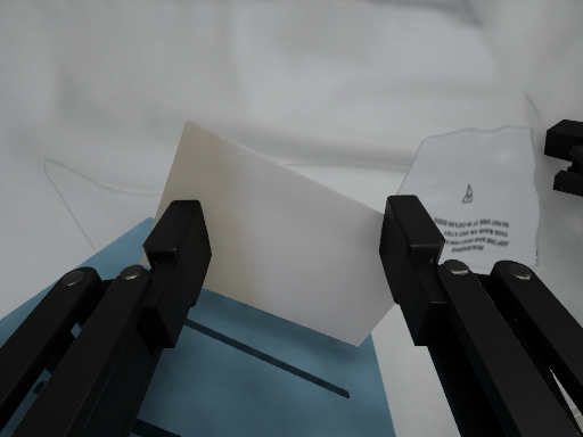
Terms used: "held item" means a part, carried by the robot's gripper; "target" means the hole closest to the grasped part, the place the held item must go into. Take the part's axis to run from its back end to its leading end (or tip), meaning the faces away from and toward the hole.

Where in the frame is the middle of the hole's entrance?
(242, 347)
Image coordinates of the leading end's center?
(256, 307)
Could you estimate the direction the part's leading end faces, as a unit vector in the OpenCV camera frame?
[-0.44, 0.80, 0.41]
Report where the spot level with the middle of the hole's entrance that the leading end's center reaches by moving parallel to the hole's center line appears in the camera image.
(243, 330)
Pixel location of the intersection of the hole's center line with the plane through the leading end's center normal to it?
(256, 323)
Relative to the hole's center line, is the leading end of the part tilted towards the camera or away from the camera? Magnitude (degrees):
away, 4 degrees
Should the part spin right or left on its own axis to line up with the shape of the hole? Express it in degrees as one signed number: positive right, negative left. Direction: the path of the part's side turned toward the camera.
-5
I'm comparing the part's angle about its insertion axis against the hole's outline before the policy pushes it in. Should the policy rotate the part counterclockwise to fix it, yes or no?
No.
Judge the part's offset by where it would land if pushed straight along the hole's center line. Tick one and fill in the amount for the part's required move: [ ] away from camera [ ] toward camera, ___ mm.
Toward camera, 6.0 mm
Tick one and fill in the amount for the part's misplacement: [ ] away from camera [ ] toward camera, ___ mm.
Away from camera, 6.0 mm
